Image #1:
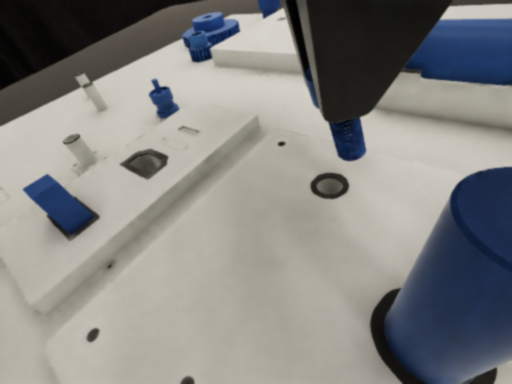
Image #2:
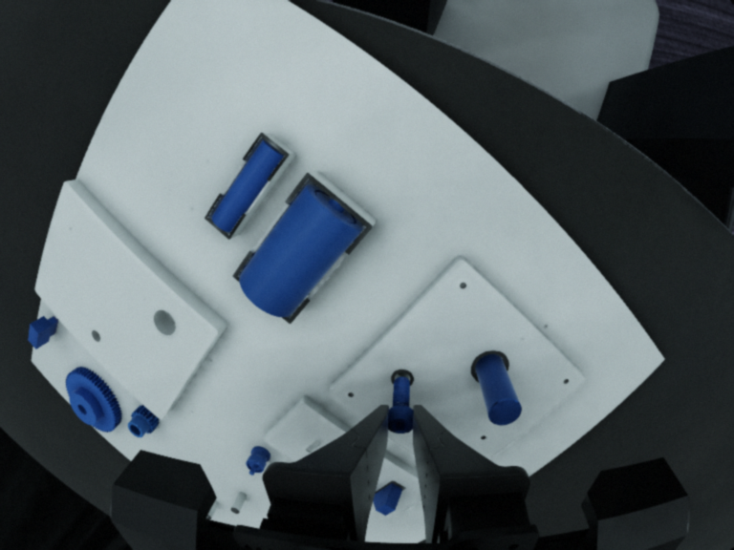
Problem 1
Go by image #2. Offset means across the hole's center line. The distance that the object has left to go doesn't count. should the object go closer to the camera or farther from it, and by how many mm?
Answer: farther from the camera, 7 mm
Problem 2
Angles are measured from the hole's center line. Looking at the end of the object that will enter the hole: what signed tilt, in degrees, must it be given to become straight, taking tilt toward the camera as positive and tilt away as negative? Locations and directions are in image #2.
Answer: -15°
